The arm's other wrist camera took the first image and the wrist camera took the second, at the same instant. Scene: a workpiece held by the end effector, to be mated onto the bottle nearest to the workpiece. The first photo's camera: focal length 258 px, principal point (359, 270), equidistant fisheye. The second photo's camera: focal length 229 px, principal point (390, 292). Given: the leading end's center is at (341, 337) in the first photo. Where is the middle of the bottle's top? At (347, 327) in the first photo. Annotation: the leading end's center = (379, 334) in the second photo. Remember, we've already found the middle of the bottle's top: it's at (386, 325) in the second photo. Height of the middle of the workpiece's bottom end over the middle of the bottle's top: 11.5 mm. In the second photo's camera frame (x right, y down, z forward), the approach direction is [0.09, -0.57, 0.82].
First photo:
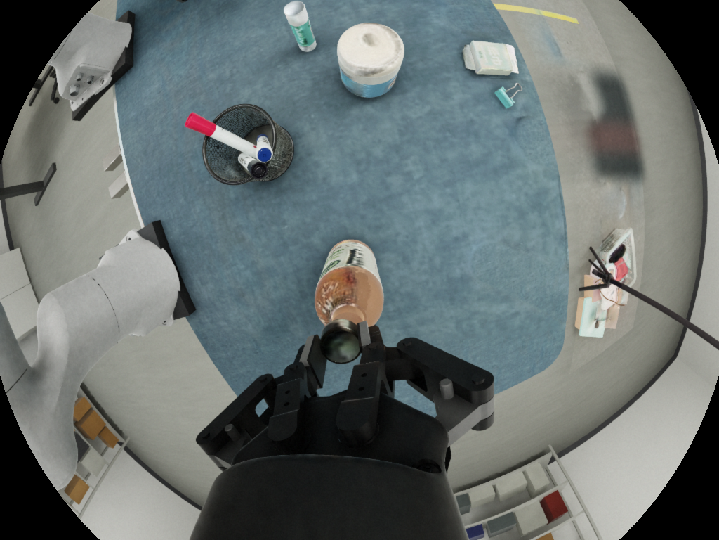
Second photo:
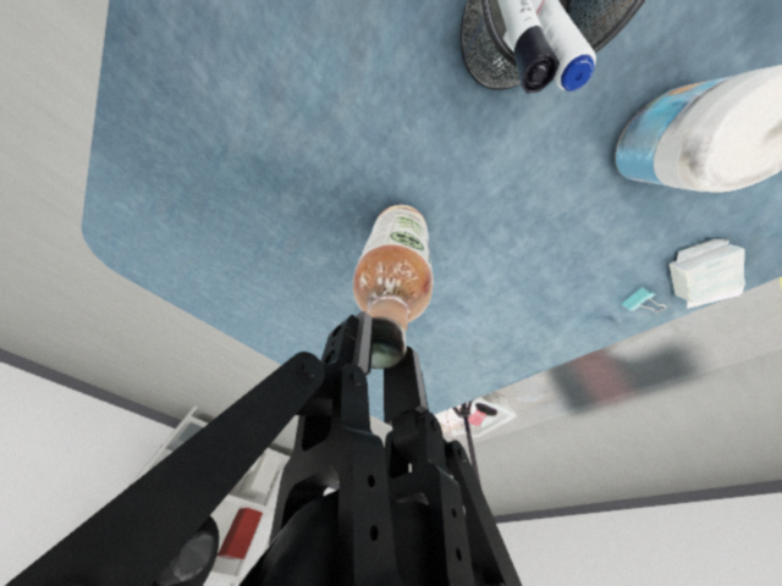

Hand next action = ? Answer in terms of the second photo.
Tilt the workpiece's tail end 4.4° to the left, pivoting on its leading end. Shift the workpiece 3 mm to the right and 3 mm further from the camera. Then slide it straight on.
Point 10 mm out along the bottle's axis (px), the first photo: (347, 334)
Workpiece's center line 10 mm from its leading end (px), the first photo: (341, 344)
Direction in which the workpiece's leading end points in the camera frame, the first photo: [-0.07, -0.26, 0.96]
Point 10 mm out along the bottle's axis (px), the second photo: (385, 336)
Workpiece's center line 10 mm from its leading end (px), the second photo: (379, 347)
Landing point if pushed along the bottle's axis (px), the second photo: (382, 321)
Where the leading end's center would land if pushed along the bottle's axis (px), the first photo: (342, 328)
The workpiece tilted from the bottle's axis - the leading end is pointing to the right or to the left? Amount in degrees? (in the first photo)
3.2° left
